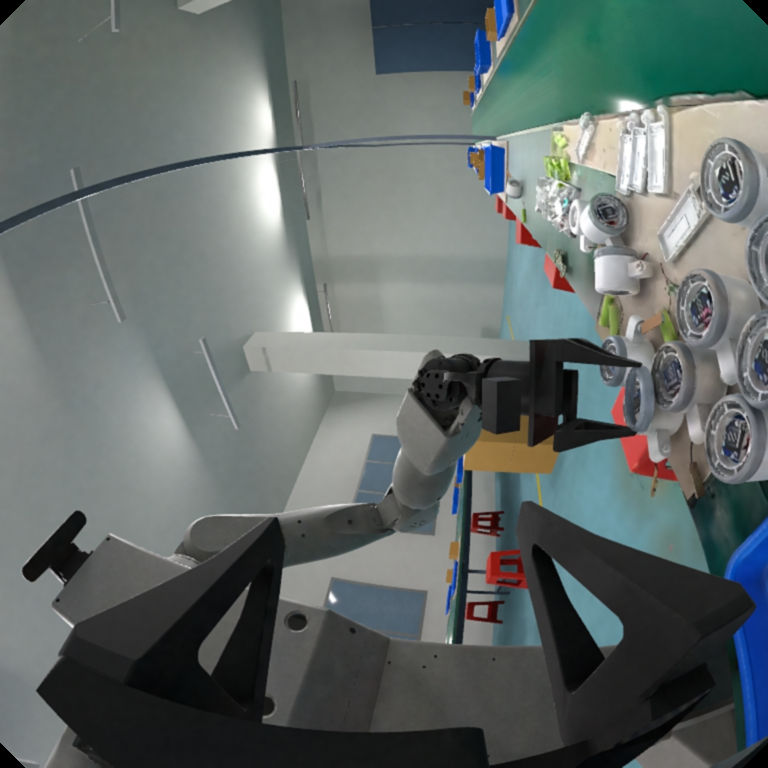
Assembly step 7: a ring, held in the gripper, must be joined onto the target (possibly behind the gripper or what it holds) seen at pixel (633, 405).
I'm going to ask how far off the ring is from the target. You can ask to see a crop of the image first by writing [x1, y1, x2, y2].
[580, 330, 730, 480]
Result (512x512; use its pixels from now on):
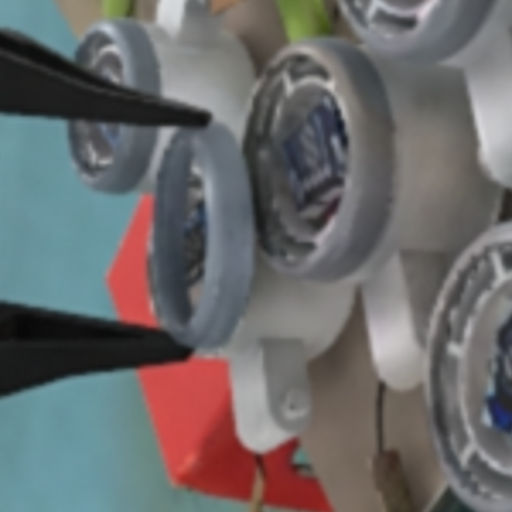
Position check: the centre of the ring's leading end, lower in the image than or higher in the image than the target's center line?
higher
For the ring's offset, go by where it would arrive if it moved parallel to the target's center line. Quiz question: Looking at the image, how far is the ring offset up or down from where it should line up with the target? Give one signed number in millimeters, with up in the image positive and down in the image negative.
+6.6 mm
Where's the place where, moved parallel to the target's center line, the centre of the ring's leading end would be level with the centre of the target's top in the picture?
(240, 236)
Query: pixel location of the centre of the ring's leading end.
(216, 235)
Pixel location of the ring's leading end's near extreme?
(254, 237)
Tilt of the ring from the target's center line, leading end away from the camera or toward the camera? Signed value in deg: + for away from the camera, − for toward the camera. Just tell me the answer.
-11
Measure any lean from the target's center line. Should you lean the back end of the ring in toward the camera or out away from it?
toward
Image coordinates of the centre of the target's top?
(183, 257)
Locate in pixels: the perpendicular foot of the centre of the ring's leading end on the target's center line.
(161, 256)
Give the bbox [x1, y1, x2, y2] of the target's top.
[145, 168, 226, 346]
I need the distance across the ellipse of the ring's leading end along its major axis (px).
228 px
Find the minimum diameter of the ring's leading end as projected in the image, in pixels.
71 px
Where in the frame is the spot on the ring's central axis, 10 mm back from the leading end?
(182, 235)
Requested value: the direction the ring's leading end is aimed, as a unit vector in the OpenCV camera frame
[0.93, 0.00, -0.36]
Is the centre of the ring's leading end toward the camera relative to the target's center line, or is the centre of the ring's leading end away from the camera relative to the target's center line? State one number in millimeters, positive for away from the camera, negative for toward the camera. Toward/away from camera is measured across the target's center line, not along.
-32.6
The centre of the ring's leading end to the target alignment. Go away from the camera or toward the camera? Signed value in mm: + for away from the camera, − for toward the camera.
32.6
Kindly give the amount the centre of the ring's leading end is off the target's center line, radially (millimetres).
33.2 mm
